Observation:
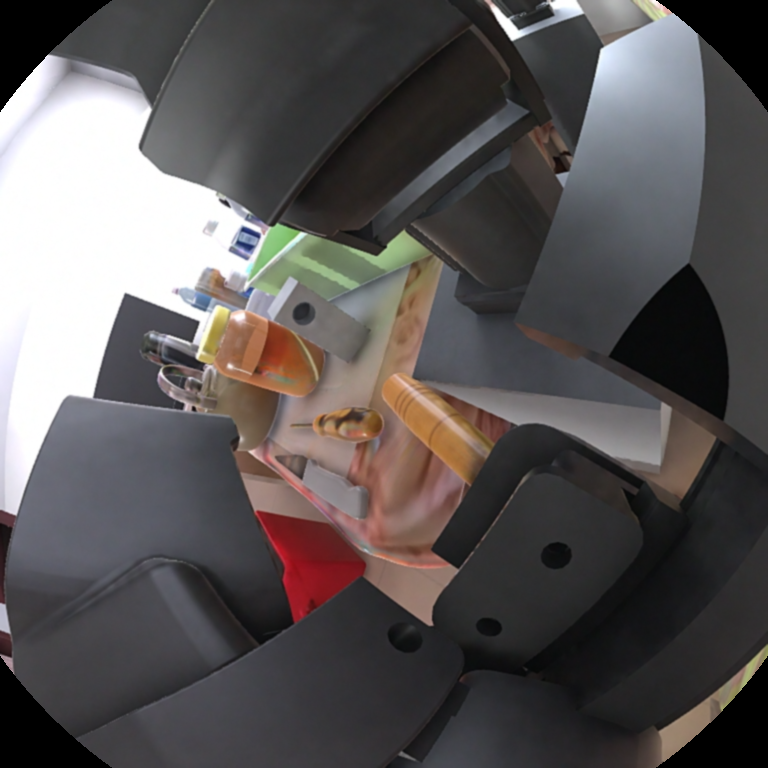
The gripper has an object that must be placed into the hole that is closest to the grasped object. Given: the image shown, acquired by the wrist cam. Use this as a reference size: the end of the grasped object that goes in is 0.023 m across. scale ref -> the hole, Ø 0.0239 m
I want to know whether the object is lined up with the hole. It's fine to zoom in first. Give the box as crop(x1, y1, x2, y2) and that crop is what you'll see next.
crop(220, 260, 460, 500)
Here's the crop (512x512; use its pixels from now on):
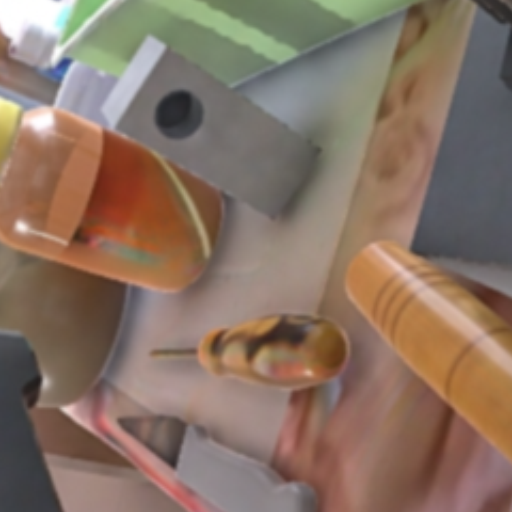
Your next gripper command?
Shift the object 12.6 mm left and 6.5 mm up in the image. Then guide it straight in.
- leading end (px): (378, 274)
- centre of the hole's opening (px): (179, 115)
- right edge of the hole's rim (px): (203, 110)
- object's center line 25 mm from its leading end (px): (425, 316)
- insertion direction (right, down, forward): [-0.47, -0.43, 0.77]
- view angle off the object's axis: 40.5°
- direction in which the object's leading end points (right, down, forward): [-0.45, -0.42, 0.79]
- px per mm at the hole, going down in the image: 2.0
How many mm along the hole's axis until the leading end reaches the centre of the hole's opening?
Unclear from this far: about 137 to 171 mm. A closer look would settle it.
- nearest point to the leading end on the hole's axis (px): (338, 264)
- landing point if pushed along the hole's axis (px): (205, 123)
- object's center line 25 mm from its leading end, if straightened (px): (427, 317)
